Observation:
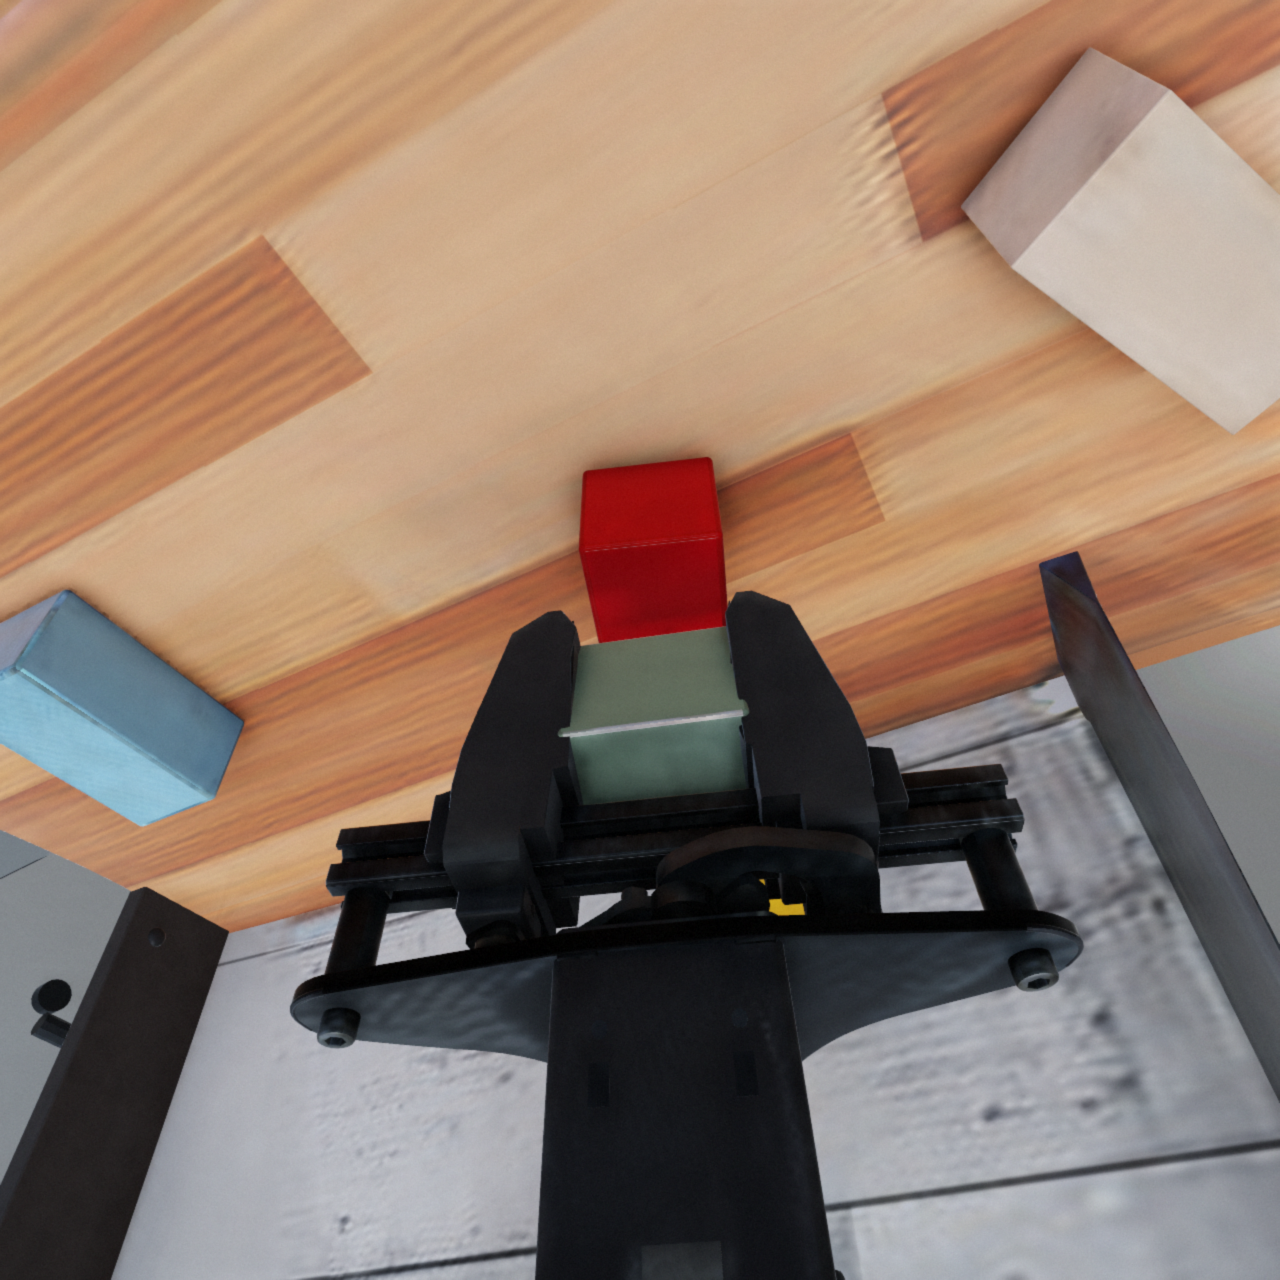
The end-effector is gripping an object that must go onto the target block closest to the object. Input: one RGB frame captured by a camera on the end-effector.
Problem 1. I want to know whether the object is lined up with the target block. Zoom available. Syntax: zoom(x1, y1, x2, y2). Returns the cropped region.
zoom(380, 450, 920, 990)
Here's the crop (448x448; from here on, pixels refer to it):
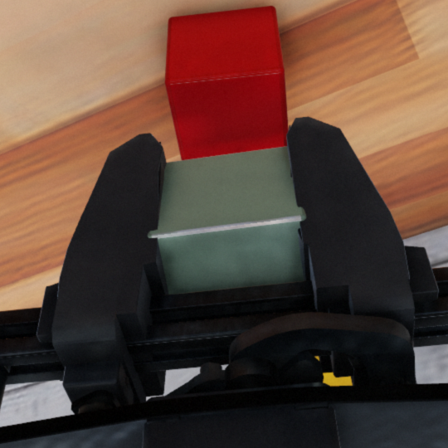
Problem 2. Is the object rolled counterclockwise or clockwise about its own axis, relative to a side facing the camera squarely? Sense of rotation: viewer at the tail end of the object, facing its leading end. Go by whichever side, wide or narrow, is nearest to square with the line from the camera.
Counterclockwise
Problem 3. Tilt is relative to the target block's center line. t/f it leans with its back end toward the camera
true
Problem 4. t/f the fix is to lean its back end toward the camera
false
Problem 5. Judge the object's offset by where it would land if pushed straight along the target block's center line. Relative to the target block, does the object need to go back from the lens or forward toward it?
Back from the lens, 2 mm.
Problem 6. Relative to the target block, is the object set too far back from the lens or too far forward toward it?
Too far forward toward the lens, 2 mm.
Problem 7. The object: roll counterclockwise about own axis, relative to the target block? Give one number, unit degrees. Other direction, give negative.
+1.6
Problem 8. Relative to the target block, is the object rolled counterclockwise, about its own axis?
Yes
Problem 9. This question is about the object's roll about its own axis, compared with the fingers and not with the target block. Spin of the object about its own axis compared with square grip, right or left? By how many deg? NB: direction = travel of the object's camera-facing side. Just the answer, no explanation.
Left, 1.2°
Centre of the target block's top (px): (230, 120)
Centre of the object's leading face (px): (233, 209)
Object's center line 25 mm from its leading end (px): (236, 278)
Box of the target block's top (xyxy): [163, 69, 290, 165]
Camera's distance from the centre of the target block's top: 18.6 cm
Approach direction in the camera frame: [-0.02, -0.70, 0.71]
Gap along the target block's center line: 33 mm
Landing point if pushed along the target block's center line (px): (229, 114)
